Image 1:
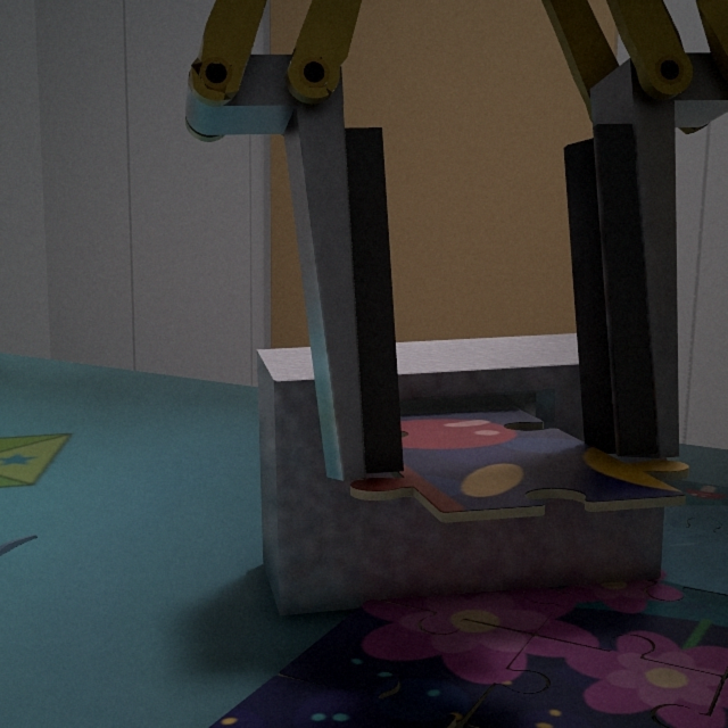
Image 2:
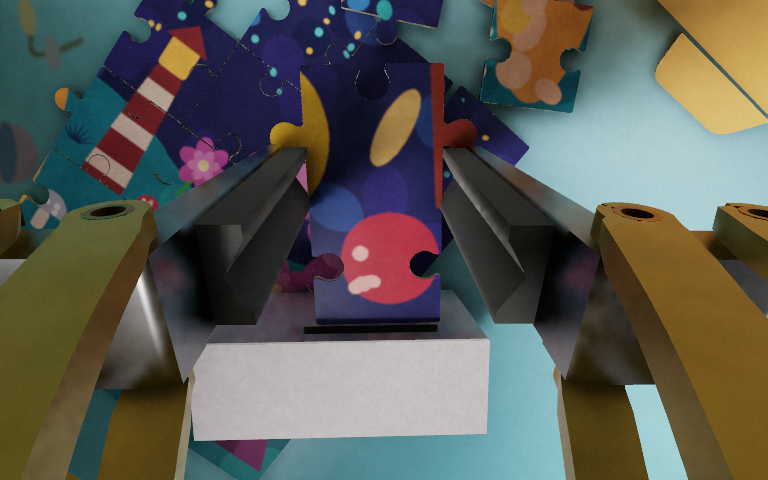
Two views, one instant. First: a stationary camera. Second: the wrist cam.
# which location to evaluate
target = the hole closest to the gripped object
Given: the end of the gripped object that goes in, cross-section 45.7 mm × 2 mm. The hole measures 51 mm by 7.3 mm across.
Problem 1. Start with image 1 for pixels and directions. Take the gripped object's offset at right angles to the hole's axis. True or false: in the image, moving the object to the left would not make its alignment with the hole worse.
False
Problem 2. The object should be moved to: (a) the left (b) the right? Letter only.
b
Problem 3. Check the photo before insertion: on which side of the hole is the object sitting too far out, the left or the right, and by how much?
The left, 2.8 mm
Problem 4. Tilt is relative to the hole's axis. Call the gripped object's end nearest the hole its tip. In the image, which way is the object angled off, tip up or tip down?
Tip down
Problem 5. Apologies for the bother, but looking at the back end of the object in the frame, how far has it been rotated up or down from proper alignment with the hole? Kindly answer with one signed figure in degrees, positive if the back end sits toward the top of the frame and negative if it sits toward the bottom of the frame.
+5°
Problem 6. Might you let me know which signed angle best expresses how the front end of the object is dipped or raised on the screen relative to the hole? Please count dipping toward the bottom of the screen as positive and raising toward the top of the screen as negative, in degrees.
+5°
